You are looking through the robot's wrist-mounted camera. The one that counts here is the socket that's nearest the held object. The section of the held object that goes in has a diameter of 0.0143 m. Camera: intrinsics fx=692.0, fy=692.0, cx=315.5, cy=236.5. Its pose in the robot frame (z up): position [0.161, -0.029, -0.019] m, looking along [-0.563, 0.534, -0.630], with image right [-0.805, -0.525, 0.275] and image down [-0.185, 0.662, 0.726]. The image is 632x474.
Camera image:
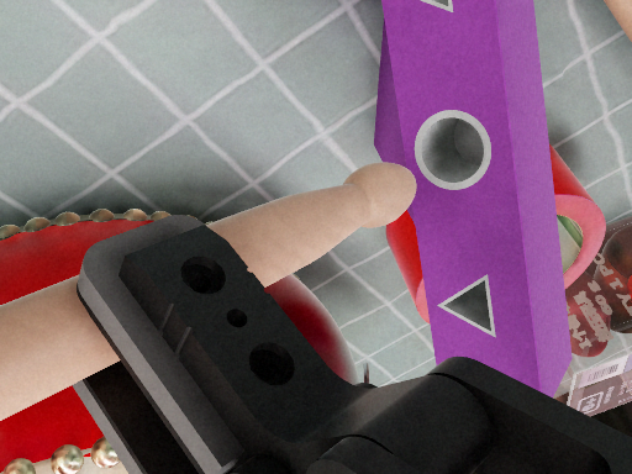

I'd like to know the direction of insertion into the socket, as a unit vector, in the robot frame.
[-0.83, 0.00, -0.56]

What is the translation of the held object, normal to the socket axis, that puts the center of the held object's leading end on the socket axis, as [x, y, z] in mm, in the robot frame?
[1.2, -0.9, -1.8]

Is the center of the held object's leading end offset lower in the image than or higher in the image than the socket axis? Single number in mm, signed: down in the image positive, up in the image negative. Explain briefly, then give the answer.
Leading end at (406, 181), socket at (451, 150)
Gap along the axis ≈ 33.7 mm
Pushed straight in, it lands at (455, 158)
Its miss has a component of 8.3 px down in the image
Scale that way ≈ 3.61 px/mm
Offset = 8.3 / 3.61 = 2.3 mm
So: 2.3

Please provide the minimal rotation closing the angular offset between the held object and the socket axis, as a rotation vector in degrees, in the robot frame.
[7, -6, -10]

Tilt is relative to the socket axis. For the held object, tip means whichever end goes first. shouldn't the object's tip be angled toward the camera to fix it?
no

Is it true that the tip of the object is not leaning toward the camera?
No

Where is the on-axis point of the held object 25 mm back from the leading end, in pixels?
(336, 212)

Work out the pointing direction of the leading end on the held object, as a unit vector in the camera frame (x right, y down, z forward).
[0.68, -0.32, 0.66]

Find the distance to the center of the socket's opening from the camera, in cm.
19.7 cm

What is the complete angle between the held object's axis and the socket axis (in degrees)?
14
